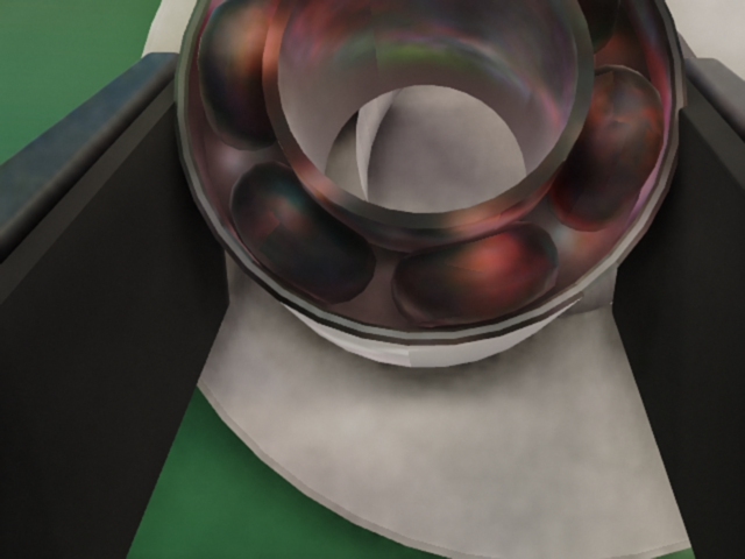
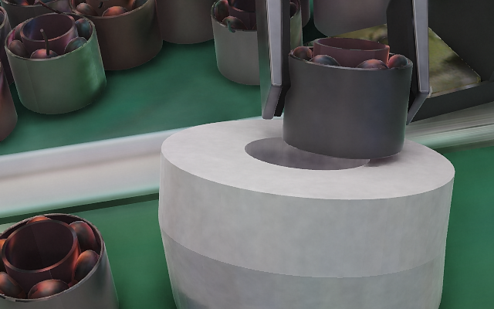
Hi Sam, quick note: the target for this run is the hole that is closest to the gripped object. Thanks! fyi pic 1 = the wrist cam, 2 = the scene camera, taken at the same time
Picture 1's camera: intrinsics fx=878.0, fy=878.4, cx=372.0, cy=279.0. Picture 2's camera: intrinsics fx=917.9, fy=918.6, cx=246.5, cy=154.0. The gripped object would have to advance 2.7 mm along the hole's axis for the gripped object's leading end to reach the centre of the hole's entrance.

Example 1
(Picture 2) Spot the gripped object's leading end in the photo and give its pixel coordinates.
[342, 142]
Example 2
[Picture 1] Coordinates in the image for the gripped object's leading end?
[424, 184]
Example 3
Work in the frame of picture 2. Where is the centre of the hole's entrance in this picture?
[307, 152]
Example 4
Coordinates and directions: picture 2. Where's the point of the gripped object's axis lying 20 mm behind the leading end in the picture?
[347, 89]
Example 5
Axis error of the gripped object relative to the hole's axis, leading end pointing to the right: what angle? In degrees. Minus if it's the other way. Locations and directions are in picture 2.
0
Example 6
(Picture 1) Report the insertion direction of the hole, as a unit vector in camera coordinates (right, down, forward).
[0.06, 0.14, 0.99]
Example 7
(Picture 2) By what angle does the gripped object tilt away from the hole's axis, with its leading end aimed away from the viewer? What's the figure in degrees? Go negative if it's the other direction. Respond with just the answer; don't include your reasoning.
1
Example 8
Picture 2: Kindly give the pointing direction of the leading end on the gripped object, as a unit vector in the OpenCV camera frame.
[-0.06, 0.96, 0.28]
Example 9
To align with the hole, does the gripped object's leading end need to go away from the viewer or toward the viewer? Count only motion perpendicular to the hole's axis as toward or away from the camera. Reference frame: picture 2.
toward
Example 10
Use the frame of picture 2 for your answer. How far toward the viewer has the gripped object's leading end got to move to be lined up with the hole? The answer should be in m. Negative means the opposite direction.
0.0094
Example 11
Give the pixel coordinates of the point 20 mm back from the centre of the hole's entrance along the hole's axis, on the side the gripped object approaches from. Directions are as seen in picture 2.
[311, 98]
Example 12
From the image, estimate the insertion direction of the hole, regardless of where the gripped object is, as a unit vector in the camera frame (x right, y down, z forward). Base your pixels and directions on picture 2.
[-0.06, 0.96, 0.26]
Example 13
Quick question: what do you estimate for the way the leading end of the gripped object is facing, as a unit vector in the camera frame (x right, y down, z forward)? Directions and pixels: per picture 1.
[0.05, 0.16, 0.99]
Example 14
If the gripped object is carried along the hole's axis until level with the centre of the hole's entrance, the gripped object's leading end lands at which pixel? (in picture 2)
[341, 149]
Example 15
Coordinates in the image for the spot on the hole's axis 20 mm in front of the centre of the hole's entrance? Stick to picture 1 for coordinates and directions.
[560, 81]
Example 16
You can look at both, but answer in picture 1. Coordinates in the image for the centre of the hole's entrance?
[535, 138]
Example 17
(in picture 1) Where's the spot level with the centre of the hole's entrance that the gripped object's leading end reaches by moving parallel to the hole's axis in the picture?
[424, 189]
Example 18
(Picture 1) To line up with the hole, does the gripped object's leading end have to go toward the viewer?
no
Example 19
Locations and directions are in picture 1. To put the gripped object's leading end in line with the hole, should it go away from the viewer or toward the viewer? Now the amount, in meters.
0.0098 m away
